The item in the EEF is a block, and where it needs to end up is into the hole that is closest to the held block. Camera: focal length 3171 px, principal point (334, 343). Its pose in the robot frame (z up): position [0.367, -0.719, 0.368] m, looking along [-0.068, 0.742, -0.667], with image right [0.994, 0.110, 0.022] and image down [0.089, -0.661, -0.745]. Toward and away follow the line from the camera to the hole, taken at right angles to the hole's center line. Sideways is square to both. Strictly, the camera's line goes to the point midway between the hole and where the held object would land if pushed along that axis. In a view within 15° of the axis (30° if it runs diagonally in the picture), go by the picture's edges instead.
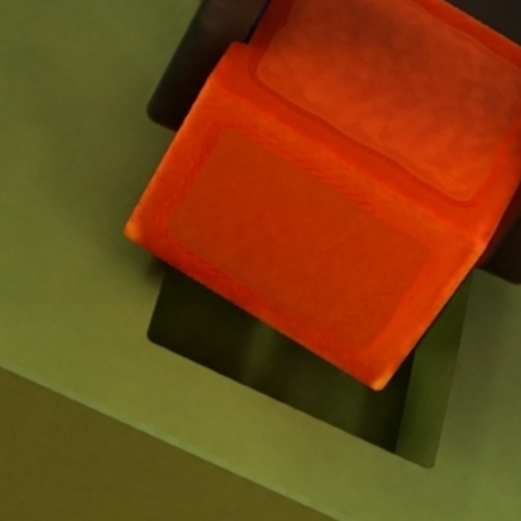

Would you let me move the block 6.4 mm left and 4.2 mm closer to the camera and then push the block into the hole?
Not yet. That move goes the wrong way. Tilt the block's rear end 3° farther from the camera, pivoting on its leading end. Turn it 10° counterclockwise, as seen from its rear end. Move the block 6.4 mm right and 4.2 mm closer to the camera. Then slide it straight in.
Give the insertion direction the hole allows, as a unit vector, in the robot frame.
[-0.40, 0.04, -0.91]
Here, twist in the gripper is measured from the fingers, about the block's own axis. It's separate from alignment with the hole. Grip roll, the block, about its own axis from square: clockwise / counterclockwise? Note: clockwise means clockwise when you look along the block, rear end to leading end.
Clockwise
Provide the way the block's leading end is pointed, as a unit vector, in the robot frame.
[-0.38, 0.09, -0.92]
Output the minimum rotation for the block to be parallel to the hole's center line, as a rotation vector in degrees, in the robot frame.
[-3, 1, 1]
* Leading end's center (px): (305, 224)
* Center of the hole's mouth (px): (318, 297)
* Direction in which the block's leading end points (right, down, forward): [-0.39, 0.59, 0.71]
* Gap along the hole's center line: 5.4 mm
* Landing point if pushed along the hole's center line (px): (287, 251)
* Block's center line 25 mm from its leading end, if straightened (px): (391, 89)
